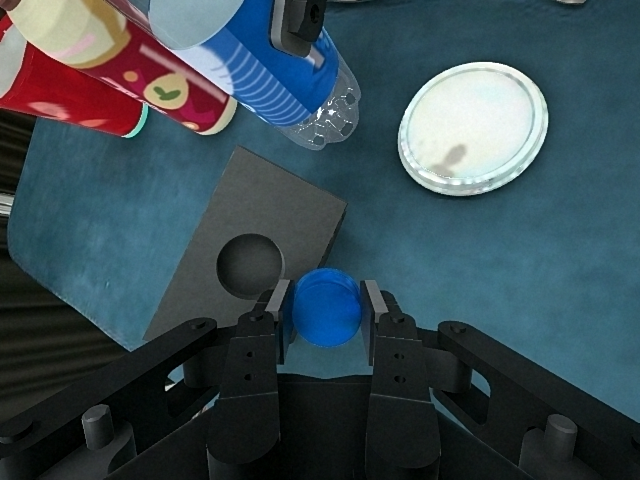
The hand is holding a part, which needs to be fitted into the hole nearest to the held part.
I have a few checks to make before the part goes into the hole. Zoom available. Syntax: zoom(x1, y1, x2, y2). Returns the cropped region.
zoom(150, 150, 460, 460)
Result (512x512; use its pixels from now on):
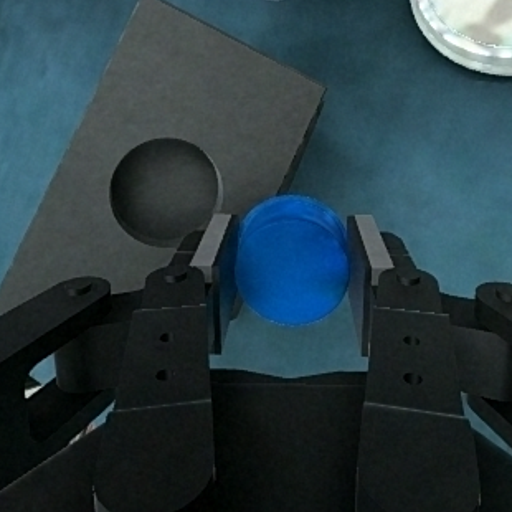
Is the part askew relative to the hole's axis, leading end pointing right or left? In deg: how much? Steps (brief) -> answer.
Leading end at (292, 247)
10 mm back along its center line: (292, 262)
If it were straight, that would be at (302, 256)
The difference has a component of 9.6 px left
At about 3.53 px/mm, that's 9.6 / 3.53 = 2.7 mm
Its rear end leans asin(2.7 / 10) = 16° that way, so its leading end points right
Final answer: Right, 16 degrees
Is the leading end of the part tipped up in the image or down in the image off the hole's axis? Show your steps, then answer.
Leading end at (292, 247)
10 mm back along its center line: (292, 262)
If it were straight, that would be at (302, 256)
The difference has a component of 5.7 px down in the image
At about 3.59 px/mm, that's 5.7 / 3.59 = 1.6 mm
Its rear end leans asin(1.6 / 10) = 9° that way, so its leading end points up in the image
Final answer: Up
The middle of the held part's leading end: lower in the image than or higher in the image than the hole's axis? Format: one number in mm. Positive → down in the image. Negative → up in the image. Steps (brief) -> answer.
Leading end at (292, 247), hole at (167, 193)
Gap along the axis ≈ 20.4 mm
Pushed straight in, it lands at (275, 231)
Its miss has a component of 43.3 px down in the image
Scale that way ≈ 3.1 px/mm
Offset = 43.3 / 3.1 = 14.0 mm
Final answer: 14.0
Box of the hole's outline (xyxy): [109, 137, 223, 247]
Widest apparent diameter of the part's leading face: 113 px
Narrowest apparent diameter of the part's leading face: 103 px
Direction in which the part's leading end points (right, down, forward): [0.02, -0.24, 0.97]
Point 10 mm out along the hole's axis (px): (169, 198)
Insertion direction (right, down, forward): [-0.25, -0.08, 0.96]
